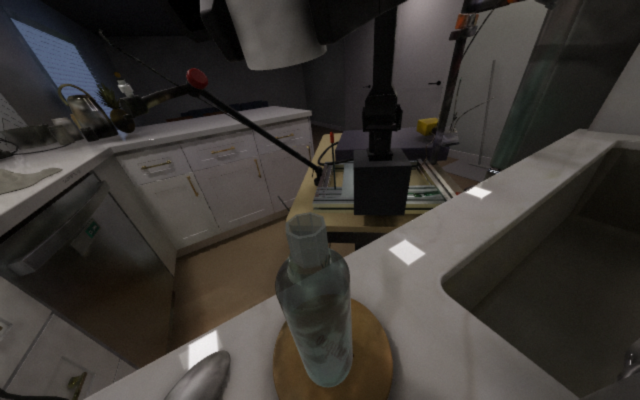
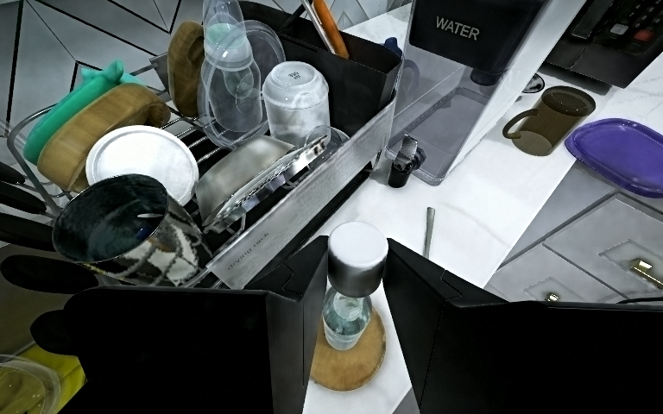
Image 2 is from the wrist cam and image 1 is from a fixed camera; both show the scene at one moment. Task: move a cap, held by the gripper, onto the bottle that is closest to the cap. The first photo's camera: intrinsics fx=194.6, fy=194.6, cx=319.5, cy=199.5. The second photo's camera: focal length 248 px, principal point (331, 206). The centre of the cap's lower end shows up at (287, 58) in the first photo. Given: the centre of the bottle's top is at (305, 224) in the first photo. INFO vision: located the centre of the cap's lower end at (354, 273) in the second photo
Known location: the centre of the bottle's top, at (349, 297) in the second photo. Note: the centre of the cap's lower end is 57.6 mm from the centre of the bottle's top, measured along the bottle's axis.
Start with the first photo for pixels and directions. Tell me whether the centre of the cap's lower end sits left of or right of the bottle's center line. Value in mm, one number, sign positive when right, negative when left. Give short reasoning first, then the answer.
Leading end at (287, 58), bottle at (305, 224)
Gap along the axis ≈ 57.6 mm
Pushed straight on, it lands at (311, 218)
Its miss has a component of 7.2 px right
Scale that way ≈ 2.31 px/mm
Offset = 7.2 / 2.31 = 3.1 mm
Final answer: 3.1

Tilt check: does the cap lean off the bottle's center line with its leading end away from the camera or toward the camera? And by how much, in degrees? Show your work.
Leading end at (287, 58)
10 mm back along its center line: (276, 11)
If it were straight, that would be at (280, 12)
The difference has a component of 2.8 px toward the camera
At about 1.25 px/mm, that's 2.8 / 1.25 = 2.2 mm
Its upper end leans asin(2.2 / 10) = 13° that way, so its leading end points away from the camera
Final answer: 13° away

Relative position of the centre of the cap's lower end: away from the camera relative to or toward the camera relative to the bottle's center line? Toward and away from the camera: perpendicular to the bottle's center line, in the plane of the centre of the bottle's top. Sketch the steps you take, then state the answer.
The first photo: leading end at (287, 58), bottle at (305, 224)
The second photo: leading end at (354, 273), bottle at (349, 297)
Let g be the gap along the axis, d the offset away from the first photo's camera, and s the offset to the right in the first photo
s ≈ 3.1 mm
In the first photo it looks 47.8 mm out along the axis: 0.79 g + 0.61 d - 0.01 s = 47.8
In the second photo it looks 9.9 mm out along the axis: 0.25 g - 0.77 d - 0.58 s = 9.9
Solving: g = 57.8 mm, d = 3.6 mm
Final answer: Away
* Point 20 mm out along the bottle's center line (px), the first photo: (297, 182)
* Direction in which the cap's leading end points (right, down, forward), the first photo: [0.15, 0.69, 0.70]
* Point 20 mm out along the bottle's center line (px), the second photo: (351, 288)
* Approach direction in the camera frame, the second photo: [0.00, 0.56, 0.83]
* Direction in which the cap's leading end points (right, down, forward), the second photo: [0.00, 0.75, 0.67]
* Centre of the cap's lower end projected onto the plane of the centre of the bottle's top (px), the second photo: (347, 304)
